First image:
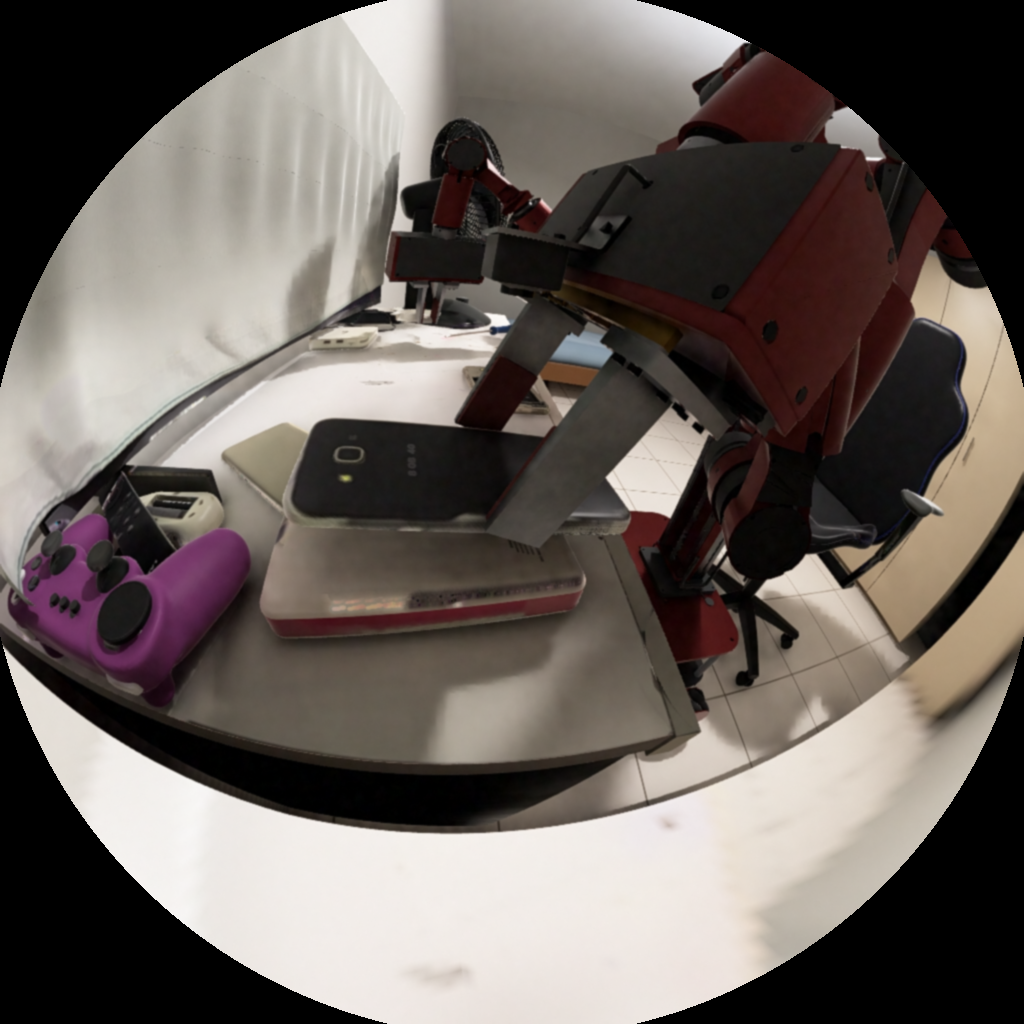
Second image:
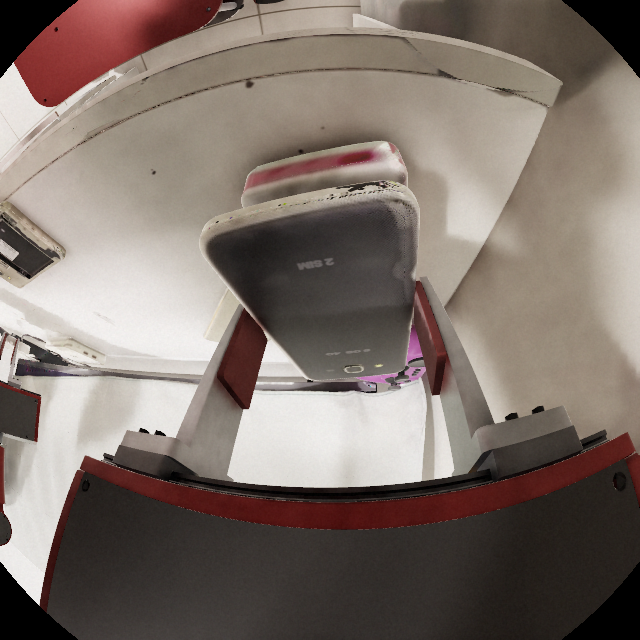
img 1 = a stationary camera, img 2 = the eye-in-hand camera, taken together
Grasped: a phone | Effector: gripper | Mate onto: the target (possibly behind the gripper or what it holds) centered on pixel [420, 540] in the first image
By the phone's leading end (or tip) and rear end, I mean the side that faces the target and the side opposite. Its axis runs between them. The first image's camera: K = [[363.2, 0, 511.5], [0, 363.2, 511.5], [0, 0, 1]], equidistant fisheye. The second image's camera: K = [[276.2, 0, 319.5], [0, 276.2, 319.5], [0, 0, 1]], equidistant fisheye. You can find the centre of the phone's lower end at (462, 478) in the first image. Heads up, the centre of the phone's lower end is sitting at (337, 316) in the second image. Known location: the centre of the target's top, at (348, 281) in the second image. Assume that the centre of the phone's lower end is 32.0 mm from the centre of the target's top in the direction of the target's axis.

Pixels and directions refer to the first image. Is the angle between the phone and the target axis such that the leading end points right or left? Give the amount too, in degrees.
6.2 degrees left
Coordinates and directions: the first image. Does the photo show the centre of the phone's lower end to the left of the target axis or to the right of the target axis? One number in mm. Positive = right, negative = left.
18.9
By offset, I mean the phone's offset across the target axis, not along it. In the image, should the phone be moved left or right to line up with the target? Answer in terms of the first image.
Left
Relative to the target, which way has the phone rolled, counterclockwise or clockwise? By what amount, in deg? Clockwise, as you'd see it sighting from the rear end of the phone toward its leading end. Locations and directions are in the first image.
1.0 degrees clockwise
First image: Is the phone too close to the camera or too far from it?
Too far
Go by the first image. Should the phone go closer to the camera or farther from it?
Closer
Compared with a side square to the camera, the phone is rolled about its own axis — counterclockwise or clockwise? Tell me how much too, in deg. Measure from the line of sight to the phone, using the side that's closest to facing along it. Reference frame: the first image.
15.0 degrees counterclockwise
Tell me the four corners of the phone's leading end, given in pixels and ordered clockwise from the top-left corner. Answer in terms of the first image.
(315, 429), (574, 452), (632, 536), (278, 527)
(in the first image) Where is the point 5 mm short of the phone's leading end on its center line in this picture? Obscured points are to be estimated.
(464, 468)
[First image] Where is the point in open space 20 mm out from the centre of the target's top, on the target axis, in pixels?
(419, 507)
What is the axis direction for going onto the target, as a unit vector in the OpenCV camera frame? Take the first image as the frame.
[-0.15, 0.78, 0.61]
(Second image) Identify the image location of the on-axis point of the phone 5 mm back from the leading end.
(337, 325)
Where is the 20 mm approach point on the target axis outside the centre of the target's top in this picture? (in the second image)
(350, 311)
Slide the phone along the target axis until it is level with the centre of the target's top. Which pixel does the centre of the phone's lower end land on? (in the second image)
(335, 264)
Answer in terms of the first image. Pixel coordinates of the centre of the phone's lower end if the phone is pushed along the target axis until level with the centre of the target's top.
(458, 532)
